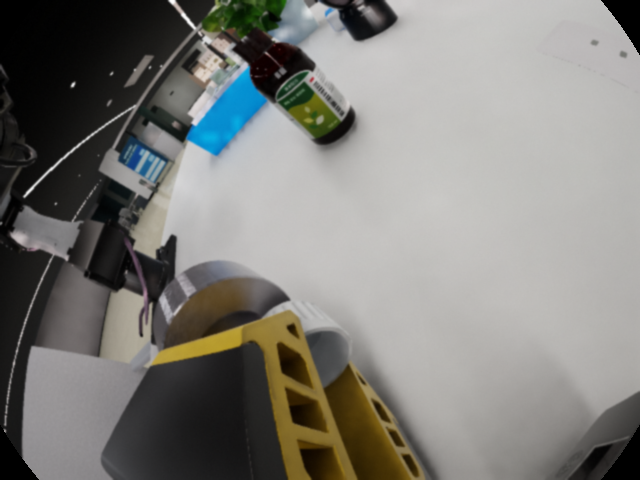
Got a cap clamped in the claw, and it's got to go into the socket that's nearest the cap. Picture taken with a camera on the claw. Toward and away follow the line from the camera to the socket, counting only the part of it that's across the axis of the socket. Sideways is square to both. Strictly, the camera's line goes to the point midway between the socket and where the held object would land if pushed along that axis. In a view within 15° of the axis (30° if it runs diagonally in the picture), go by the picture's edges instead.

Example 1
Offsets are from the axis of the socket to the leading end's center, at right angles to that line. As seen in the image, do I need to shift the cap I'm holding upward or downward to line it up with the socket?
downward
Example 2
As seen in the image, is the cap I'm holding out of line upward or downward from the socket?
upward
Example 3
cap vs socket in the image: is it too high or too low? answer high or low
high
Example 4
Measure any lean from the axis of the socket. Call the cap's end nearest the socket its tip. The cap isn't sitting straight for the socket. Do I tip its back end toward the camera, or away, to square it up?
Away
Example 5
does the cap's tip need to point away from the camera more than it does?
no
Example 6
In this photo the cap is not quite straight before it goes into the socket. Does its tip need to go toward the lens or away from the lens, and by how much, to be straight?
Toward the lens, 5°
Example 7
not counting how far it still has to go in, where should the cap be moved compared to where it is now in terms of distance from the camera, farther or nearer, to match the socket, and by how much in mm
nearer, 10 mm
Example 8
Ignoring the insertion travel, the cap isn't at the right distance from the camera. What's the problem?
It's too far from the camera.
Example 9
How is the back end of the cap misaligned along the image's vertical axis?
Tilted down
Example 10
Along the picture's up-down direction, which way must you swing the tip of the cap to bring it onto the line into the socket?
Downward
